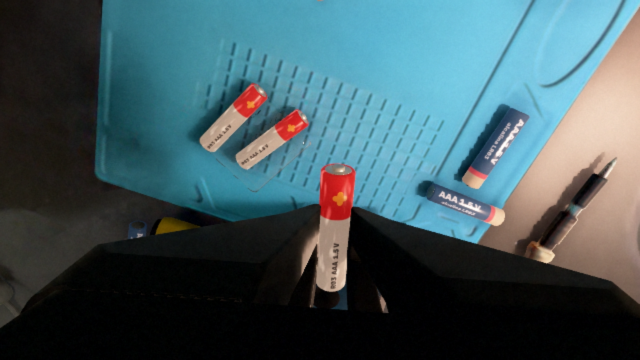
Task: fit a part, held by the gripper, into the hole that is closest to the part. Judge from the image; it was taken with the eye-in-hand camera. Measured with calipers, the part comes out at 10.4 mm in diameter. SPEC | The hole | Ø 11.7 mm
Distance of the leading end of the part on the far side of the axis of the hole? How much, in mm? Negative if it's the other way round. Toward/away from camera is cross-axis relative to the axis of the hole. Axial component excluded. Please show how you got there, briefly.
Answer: Leading end at [330, 282], hole at [324, 297]
Gap along the axis ≈ 11.8 mm
Pushed straight in, it lands at [328, 307]
Its miss has a component of 9.5 px closer to the camera
Scale that way ≈ 2.03 px/mm
Offset = 9.5 / 2.03 = 4.7 mm
So: -4.7
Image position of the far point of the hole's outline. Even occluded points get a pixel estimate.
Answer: [325, 286]
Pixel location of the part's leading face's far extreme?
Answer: [330, 272]
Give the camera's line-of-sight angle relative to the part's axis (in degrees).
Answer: 48
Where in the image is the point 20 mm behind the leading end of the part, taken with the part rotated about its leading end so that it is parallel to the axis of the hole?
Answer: [333, 234]
